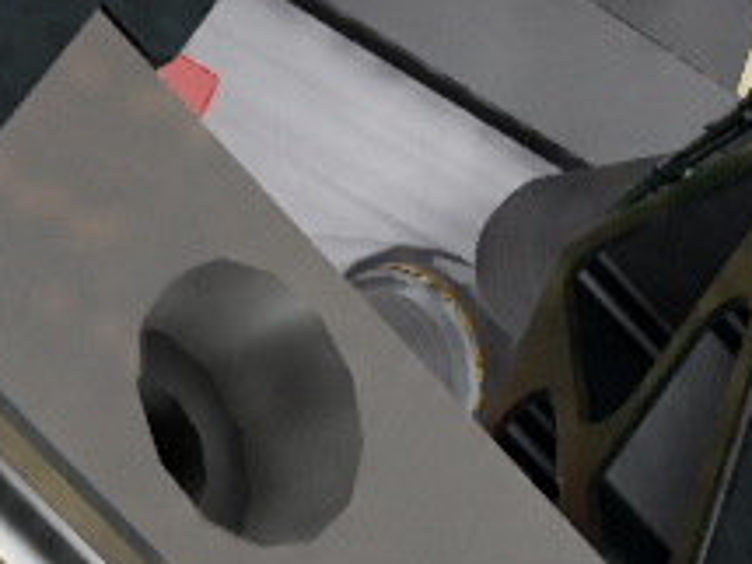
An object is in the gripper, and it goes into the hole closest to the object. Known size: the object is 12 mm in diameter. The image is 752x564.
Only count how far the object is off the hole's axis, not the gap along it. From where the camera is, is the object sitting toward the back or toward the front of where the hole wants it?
back
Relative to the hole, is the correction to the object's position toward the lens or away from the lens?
Toward the lens
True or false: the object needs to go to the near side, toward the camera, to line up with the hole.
True
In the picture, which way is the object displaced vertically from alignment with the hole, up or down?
Up
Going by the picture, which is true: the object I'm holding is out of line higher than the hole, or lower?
higher
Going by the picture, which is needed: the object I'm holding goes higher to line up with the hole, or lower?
lower
